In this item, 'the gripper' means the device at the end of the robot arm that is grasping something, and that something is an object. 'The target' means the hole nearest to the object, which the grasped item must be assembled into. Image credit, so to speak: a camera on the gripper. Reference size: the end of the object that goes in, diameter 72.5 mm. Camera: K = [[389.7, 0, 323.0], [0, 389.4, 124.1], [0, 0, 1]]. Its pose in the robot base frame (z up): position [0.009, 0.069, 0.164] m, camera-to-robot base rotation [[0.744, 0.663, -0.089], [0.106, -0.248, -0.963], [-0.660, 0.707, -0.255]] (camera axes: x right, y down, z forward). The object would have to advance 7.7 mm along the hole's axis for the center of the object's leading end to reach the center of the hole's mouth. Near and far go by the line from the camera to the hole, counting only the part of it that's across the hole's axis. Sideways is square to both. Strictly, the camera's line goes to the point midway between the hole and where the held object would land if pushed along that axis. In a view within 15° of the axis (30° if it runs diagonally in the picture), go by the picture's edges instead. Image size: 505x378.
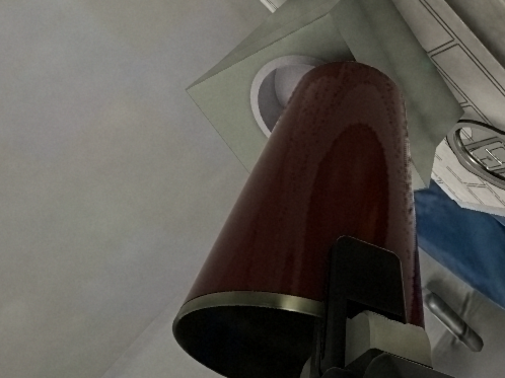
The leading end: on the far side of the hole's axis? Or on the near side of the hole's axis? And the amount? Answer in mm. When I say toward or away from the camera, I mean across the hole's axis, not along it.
Near side, 27.5 mm

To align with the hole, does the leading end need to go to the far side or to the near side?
Far side

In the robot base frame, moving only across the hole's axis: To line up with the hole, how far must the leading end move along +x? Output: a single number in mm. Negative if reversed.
-18.0

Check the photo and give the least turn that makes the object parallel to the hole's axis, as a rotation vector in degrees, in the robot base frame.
[0, -9, 6]

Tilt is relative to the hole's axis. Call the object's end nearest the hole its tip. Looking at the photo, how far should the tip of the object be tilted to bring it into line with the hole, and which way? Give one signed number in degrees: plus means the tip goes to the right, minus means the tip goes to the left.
11°

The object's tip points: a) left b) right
a

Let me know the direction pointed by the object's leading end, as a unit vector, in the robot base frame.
[-0.37, -0.53, -0.76]

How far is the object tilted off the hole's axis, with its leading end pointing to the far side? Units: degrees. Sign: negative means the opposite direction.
-1

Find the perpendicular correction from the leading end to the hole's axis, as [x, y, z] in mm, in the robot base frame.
[-18.0, -21.5, 19.4]

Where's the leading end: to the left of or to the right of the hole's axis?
Right

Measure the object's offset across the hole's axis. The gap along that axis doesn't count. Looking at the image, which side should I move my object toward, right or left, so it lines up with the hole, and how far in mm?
Left, 20.2 mm

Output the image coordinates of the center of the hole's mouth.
(307, 113)

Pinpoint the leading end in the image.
(348, 108)

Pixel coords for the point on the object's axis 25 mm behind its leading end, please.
(342, 135)

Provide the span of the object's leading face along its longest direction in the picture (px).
113 px

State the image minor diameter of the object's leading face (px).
88 px

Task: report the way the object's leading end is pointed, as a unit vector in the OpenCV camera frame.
[0.17, -0.65, 0.74]

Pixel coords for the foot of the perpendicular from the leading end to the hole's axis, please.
(302, 120)

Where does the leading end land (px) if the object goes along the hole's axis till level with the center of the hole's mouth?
(351, 101)
